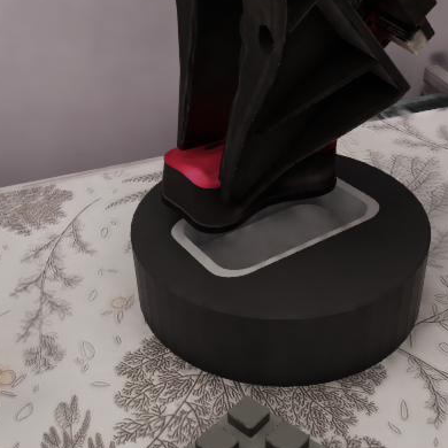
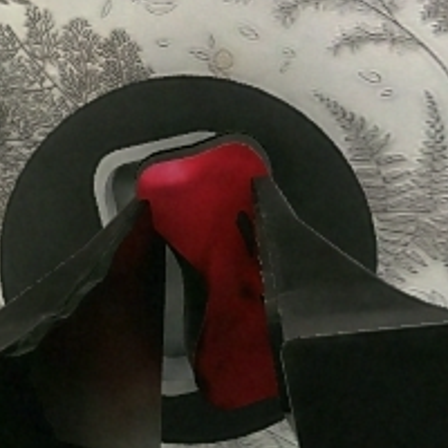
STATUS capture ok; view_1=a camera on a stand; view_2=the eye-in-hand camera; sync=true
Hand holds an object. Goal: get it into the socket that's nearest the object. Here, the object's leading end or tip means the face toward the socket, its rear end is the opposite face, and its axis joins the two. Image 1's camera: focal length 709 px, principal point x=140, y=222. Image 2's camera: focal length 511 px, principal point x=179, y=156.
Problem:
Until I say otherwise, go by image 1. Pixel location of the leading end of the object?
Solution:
x=248, y=191
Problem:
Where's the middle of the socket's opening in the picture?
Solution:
x=274, y=218
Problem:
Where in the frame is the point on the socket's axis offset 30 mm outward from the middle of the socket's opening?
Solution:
x=275, y=158
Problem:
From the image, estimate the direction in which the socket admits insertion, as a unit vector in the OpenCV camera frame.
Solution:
[0.10, 0.81, 0.57]
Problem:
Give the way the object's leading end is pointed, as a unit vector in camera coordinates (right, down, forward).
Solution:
[0.01, 0.83, 0.56]
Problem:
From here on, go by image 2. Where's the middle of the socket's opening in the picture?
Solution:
x=186, y=266
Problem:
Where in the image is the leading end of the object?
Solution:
x=224, y=253
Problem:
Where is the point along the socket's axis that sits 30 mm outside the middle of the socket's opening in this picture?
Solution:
x=186, y=300
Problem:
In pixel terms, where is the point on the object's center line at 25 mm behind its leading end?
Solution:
x=230, y=288
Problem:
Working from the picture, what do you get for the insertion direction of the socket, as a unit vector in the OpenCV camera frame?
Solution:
[0.02, -0.09, 1.00]
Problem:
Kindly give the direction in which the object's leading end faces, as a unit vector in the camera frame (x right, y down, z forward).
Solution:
[0.03, -0.19, 0.98]
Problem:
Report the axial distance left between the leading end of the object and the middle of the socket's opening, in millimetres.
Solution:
8.6 mm
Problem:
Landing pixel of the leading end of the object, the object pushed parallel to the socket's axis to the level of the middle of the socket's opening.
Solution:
x=223, y=246
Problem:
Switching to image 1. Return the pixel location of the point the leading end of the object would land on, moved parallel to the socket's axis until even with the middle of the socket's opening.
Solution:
x=249, y=207
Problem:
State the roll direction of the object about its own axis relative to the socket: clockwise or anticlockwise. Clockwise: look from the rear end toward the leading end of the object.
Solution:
anticlockwise
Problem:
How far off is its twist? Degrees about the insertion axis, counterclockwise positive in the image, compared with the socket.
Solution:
+3.4
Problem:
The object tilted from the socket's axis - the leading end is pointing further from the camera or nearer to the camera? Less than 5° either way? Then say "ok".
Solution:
ok
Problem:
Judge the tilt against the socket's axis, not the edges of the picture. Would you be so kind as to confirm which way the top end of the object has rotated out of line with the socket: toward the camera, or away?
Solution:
Away
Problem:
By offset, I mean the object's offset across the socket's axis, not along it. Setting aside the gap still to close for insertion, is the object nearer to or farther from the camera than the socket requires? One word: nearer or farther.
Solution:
farther
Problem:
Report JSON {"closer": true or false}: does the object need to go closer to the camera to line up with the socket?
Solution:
{"closer": true}
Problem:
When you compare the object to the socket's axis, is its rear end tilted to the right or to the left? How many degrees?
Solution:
right, 5.0°
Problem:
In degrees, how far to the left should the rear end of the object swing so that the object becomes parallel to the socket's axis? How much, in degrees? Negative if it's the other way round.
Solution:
5.0
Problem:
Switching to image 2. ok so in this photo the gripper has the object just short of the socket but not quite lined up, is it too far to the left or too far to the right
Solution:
too far to the right
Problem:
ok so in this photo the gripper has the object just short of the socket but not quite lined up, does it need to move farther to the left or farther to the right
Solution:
farther to the left
